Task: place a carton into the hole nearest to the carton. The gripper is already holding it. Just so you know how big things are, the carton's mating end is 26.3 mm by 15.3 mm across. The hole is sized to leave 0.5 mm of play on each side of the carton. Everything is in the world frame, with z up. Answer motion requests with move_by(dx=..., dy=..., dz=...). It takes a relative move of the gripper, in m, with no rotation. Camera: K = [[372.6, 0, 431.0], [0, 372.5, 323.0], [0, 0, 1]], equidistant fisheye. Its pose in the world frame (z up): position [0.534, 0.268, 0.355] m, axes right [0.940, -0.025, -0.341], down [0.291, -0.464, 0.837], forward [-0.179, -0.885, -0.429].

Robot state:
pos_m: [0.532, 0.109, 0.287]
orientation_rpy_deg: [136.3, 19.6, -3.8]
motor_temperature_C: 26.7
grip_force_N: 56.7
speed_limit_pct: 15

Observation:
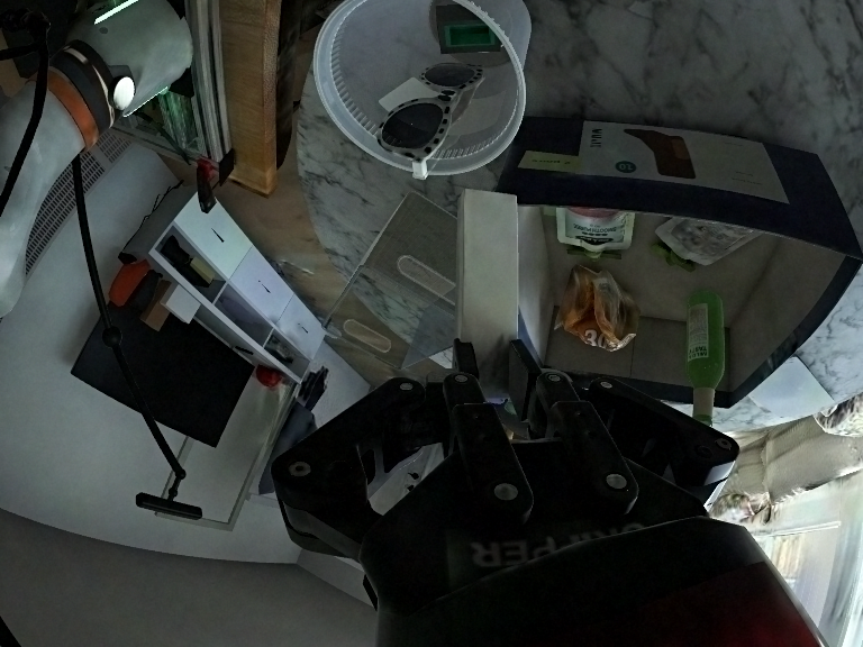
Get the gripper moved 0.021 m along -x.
move_by(dx=-0.021, dy=0.000, dz=0.000)
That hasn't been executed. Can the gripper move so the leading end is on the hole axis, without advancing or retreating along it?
move_by(dx=0.000, dy=-0.001, dz=0.000)
